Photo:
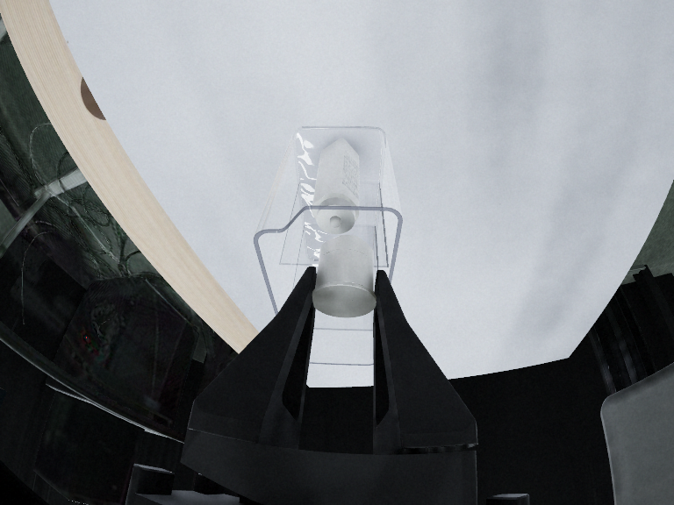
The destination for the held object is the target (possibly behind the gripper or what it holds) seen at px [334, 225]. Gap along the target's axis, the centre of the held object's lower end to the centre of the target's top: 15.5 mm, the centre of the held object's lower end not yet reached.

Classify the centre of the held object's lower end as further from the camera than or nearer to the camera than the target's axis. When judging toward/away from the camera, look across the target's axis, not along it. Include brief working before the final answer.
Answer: Leading end at (346, 252), target at (334, 225)
Gap along the axis ≈ 15.5 mm
Pushed straight on, it lands at (347, 229)
Its miss has a component of 3.3 px further from the camera
Scale that way ≈ 1.52 px/mm
Offset = 3.3 / 1.52 = 2.2 mm
Answer: Further
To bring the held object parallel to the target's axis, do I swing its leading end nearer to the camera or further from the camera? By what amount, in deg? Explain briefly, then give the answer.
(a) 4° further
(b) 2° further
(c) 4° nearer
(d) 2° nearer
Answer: Leading end at (346, 252)
20 mm back along its center line: (344, 290)
If it were straight, that would be at (345, 288)
The difference has a component of 2.2 px further from the camera
At about 1.44 px/mm, that's 2.2 / 1.44 = 1.5 mm
Its back end leans asin(1.5 / 20) = 4° that way, so its leading end points nearer to the camera
Answer: a
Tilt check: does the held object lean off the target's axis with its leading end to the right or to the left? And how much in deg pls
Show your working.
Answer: Leading end at (346, 252)
20 mm back along its center line: (344, 290)
If it were straight, that would be at (345, 288)
The difference has a component of 0.8 px to the left
At about 2.43 px/mm, that's 0.8 / 2.43 = 0.3 mm
Its back end leans asin(0.3 / 20) = 1° that way, so its leading end points to the right
Answer: Right, 1°
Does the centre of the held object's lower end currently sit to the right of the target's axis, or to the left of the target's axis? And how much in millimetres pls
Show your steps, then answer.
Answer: Leading end at (346, 252), target at (334, 225)
Gap along the axis ≈ 15.5 mm
Pushed straight on, it lands at (347, 229)
Its miss has a component of 12.8 px to the right
Scale that way ≈ 2.06 px/mm
Offset = 12.8 / 2.06 = 6.2 mm
Answer: Right, 6.2 mm
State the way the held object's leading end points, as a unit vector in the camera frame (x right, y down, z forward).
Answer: [0.07, -0.78, 0.63]
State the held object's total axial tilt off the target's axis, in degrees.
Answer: 5°
